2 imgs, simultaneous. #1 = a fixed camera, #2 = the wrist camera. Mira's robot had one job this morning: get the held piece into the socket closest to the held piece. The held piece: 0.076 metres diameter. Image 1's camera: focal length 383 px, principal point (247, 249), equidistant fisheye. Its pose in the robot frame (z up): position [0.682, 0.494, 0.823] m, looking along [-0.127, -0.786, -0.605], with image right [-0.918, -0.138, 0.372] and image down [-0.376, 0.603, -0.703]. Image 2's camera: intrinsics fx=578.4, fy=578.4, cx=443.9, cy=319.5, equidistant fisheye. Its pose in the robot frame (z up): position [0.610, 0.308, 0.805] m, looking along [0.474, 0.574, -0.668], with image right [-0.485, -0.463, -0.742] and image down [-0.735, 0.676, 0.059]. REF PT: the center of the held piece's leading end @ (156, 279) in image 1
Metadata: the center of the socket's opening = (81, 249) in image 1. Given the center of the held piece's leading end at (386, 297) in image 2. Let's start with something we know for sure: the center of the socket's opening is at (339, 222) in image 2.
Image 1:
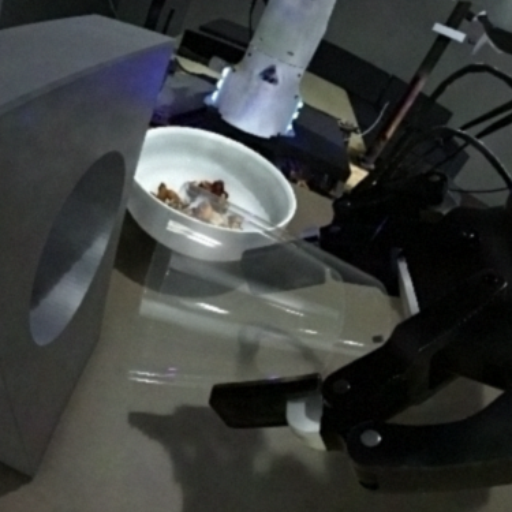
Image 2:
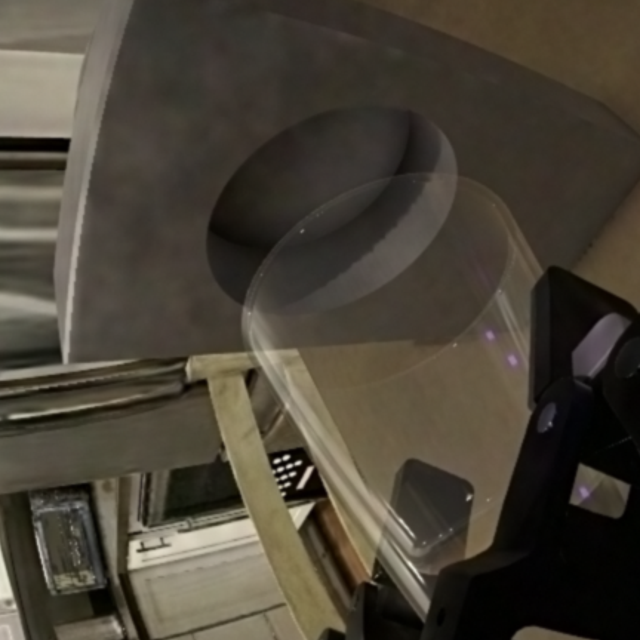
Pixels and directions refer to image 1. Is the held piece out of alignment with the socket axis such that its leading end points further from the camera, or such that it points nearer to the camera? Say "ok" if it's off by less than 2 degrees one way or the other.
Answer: ok
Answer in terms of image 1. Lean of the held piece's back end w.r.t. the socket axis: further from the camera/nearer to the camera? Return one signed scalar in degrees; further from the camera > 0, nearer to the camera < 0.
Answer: -1
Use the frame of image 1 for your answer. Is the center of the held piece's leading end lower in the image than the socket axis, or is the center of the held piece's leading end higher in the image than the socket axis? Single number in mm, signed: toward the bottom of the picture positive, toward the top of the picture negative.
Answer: -0.5
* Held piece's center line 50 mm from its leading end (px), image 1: (283, 316)
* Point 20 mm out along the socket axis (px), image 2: (367, 270)
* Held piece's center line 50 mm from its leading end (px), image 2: (481, 459)
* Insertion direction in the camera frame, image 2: [-0.49, -0.73, 0.47]
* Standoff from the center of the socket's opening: 30.9 mm
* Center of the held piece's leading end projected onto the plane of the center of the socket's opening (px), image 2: (340, 220)
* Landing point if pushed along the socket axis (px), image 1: (82, 248)
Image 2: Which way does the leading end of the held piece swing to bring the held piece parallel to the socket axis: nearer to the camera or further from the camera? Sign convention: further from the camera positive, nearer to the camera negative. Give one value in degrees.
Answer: -5
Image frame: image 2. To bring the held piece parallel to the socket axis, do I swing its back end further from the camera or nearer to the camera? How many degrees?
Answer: Further, 5 degrees
